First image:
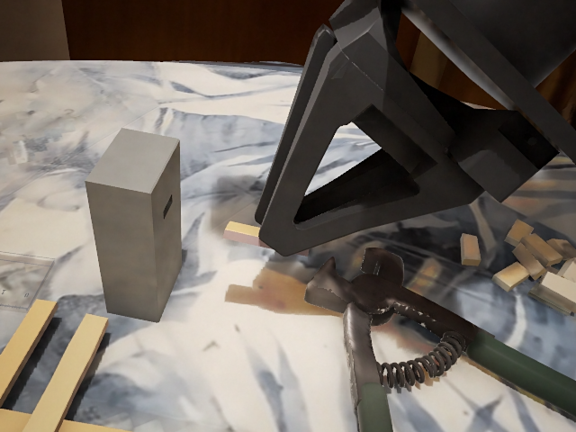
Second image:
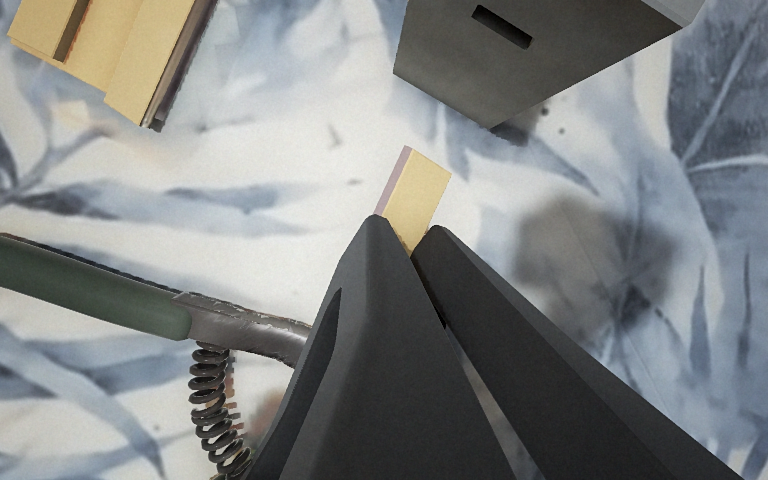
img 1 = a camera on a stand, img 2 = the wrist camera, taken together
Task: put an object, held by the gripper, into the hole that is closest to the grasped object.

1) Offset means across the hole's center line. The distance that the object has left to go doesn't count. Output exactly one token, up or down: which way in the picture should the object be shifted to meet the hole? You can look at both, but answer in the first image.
up
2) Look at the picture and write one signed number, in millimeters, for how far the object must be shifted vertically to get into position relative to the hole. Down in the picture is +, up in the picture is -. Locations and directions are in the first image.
-4 mm
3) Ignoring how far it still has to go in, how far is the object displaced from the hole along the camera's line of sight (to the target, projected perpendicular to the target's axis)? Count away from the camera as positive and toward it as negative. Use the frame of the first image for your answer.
+5 mm
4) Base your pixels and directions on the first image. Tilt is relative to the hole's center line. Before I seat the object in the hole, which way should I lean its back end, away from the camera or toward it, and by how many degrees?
Toward the camera, by 8 degrees.
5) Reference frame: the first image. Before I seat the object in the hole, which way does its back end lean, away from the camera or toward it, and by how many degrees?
Away from the camera, by 8 degrees.
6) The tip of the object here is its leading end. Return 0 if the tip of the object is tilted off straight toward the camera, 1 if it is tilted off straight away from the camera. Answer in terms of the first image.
0
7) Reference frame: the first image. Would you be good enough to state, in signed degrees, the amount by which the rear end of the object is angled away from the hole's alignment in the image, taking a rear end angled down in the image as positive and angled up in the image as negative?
+2°
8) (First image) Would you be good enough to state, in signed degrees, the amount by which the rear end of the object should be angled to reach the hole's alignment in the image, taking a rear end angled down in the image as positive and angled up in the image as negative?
-2°
